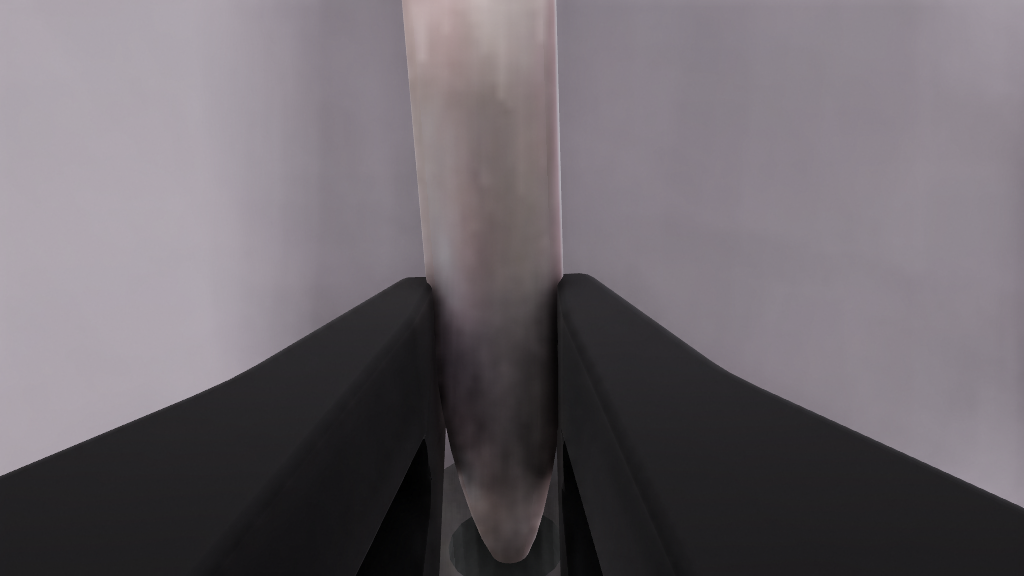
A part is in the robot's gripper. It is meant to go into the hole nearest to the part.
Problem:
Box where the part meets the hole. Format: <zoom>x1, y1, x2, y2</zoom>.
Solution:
<zoom>280, 76, 780, 576</zoom>
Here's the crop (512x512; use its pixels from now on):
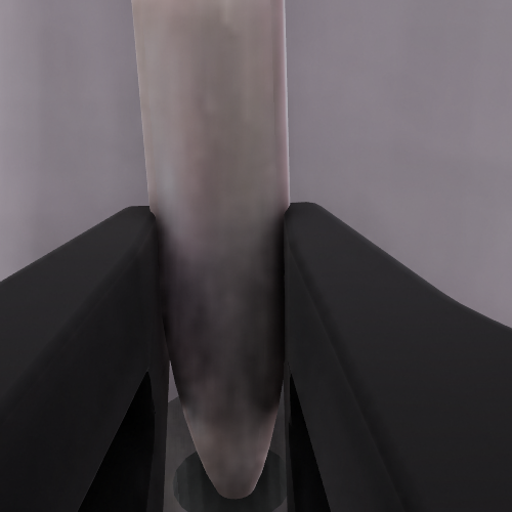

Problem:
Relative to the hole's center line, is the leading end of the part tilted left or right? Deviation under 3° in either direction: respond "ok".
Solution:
ok

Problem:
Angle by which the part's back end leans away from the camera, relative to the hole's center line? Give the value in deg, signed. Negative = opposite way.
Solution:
+4.1

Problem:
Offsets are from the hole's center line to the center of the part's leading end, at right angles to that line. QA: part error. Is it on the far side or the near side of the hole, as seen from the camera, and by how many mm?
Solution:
Near side, 1.7 mm

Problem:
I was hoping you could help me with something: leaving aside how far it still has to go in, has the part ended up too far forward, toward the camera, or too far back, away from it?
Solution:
forward

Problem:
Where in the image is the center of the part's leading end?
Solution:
(235, 486)

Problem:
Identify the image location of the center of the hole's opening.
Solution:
(231, 480)

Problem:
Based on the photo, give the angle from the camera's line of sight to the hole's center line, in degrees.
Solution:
47.4

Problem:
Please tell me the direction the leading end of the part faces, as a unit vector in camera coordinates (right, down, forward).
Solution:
[0.04, 0.91, 0.41]

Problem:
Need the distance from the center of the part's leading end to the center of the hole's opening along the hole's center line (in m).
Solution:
0.0009

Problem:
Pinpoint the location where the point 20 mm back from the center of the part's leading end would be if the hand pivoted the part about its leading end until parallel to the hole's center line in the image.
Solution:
(224, 297)

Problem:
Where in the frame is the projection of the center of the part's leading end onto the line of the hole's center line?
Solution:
(231, 473)

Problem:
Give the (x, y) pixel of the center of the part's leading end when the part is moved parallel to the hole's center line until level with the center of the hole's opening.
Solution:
(235, 494)
